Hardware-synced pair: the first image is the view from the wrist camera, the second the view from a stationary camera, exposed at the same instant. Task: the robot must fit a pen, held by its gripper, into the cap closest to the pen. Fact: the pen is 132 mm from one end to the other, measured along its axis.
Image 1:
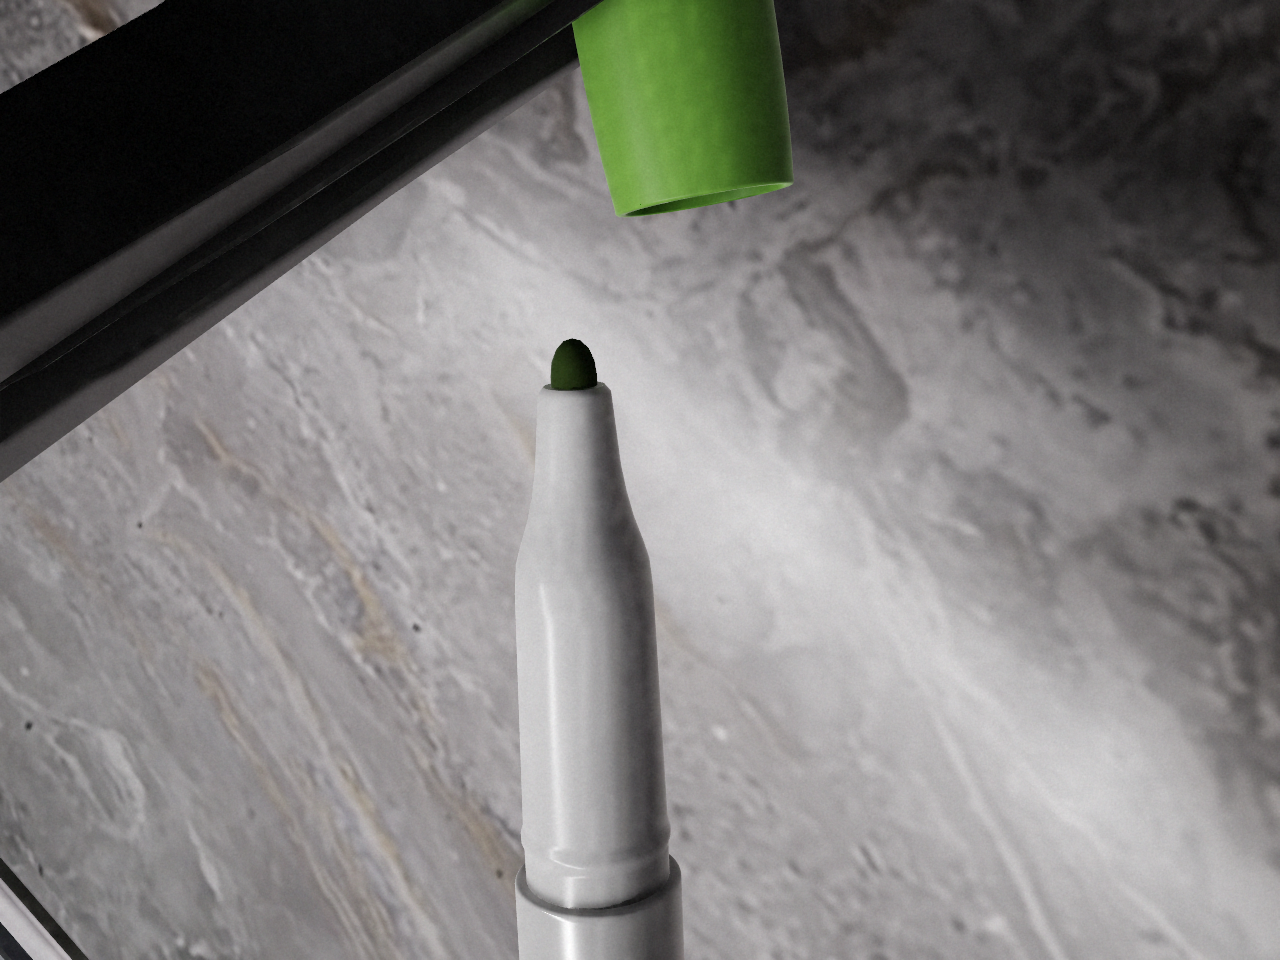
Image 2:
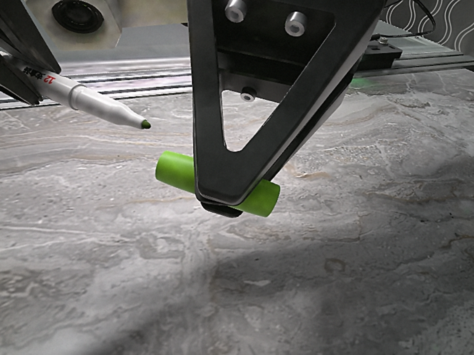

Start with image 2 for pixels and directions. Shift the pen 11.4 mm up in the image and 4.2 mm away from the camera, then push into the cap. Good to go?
Not yet. That move goes the wrong way. Swing the pen's back end 5° down in the image and 9° toward the camera, pivoting on its leading end. Shift the pen 11.4 mm down in the image and 4.2 mm away from the camera. Then guide it straight in.
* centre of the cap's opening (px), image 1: (705,200)
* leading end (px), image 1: (571,338)
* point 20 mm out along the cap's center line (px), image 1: (762,524)
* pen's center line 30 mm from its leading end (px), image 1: (596,837)
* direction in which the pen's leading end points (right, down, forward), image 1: [-0.04, -0.97, -0.22]
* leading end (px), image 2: (150,127)
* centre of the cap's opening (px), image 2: (162,165)
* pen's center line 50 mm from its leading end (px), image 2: (44,83)
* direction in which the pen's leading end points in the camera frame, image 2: [0.88, 0.38, -0.29]
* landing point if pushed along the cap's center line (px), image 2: (168,132)
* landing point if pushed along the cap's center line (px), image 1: (549,219)
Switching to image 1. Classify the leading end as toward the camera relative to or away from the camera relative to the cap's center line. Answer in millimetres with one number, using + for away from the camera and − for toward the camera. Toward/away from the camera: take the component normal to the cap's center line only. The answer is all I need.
-8.1
